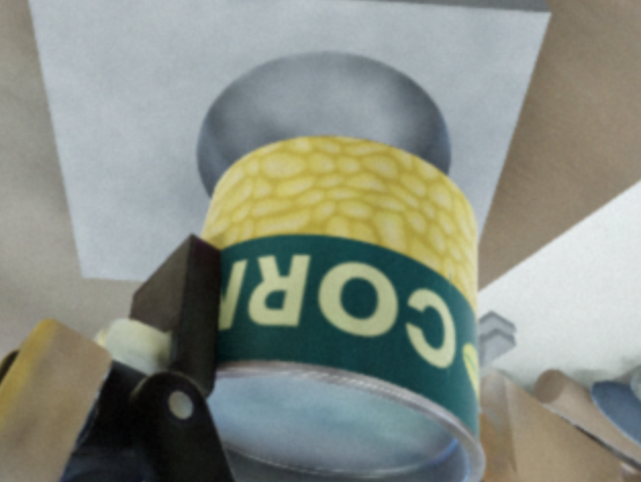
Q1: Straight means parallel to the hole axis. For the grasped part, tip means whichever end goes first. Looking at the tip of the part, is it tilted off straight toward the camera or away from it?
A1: Toward
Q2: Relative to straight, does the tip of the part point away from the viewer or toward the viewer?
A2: toward
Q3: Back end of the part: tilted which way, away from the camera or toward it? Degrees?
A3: Away from the camera, 8°
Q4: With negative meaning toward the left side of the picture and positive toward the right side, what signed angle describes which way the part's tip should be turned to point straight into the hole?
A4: -7°
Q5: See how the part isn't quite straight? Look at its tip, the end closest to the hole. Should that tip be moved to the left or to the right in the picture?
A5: Left
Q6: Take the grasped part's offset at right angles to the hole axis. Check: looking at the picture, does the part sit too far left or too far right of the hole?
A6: Too far right
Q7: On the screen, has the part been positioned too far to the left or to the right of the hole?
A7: It has been positioned too far to the right.
